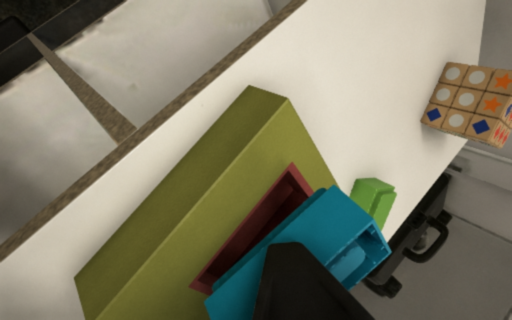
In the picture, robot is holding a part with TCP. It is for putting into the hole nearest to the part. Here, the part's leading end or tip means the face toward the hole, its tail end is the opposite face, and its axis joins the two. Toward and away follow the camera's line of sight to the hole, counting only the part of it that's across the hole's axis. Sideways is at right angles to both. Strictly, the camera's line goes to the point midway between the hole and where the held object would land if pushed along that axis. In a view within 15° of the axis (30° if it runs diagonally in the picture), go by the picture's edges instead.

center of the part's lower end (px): (280, 247)
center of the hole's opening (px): (260, 236)
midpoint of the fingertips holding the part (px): (302, 263)
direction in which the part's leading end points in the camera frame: [-0.46, -0.51, 0.73]
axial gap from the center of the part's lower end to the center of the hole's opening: 22.6 mm
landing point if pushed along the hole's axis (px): (247, 219)
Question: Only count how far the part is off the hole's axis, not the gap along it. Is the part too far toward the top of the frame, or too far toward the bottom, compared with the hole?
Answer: Too far toward the top
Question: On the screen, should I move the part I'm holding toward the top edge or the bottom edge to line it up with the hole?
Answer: bottom
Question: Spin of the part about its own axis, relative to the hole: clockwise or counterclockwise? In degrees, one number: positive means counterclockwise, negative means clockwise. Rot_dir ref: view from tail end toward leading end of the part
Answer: +1
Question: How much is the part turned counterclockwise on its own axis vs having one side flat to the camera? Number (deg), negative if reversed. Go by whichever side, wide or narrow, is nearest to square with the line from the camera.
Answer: +9
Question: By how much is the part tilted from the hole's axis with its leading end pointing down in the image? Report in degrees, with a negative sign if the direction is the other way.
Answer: -12
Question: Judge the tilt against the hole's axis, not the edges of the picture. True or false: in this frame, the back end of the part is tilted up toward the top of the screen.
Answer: False
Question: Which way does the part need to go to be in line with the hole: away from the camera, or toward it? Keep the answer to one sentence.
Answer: It needs to go away from the camera.
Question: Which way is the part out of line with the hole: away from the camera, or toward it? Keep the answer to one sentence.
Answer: It is out of line toward the camera.
